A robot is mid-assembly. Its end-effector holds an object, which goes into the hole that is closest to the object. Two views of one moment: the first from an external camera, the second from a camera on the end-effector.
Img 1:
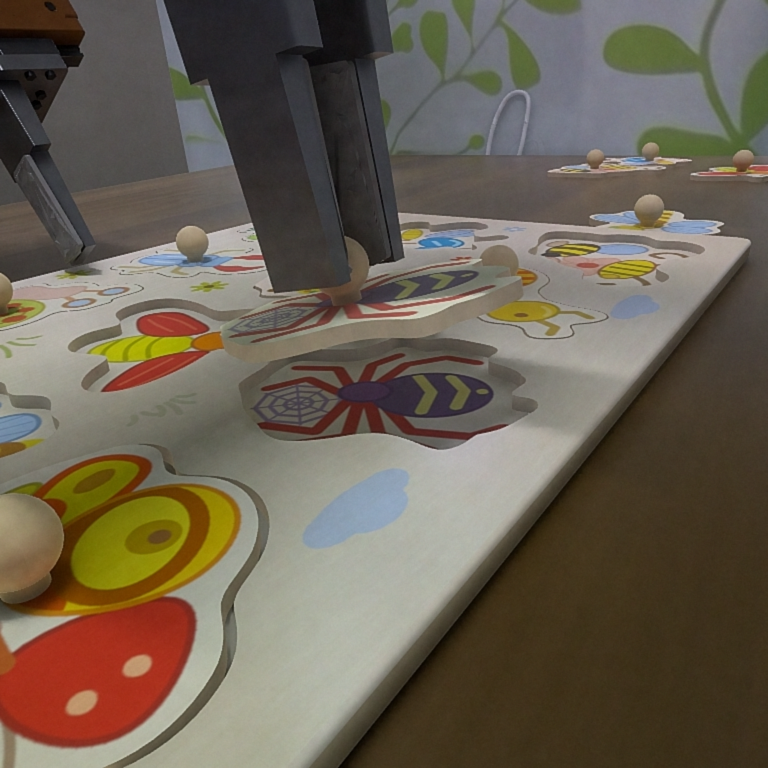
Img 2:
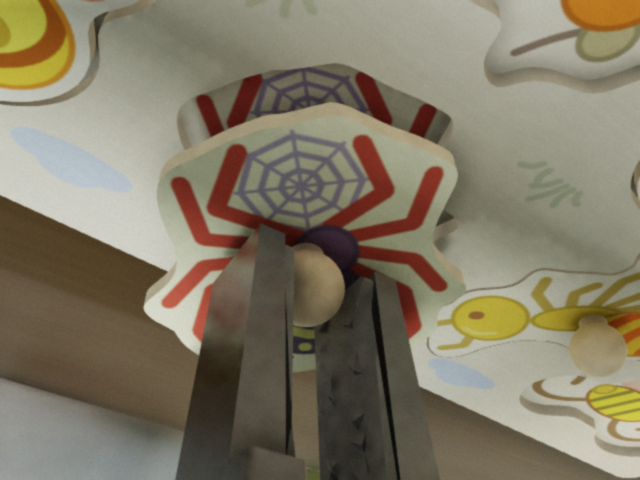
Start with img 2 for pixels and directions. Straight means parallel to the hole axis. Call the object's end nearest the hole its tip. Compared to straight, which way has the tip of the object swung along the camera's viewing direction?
Away from the camera

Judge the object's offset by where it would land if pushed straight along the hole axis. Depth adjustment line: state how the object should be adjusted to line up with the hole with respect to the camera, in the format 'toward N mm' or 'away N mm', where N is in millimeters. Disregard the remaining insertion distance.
away 2.5 mm

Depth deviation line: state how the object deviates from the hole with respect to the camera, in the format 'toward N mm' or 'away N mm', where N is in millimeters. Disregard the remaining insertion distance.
toward 2.5 mm

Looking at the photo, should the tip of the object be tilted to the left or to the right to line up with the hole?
To the right.

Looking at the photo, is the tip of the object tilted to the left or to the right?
To the left.
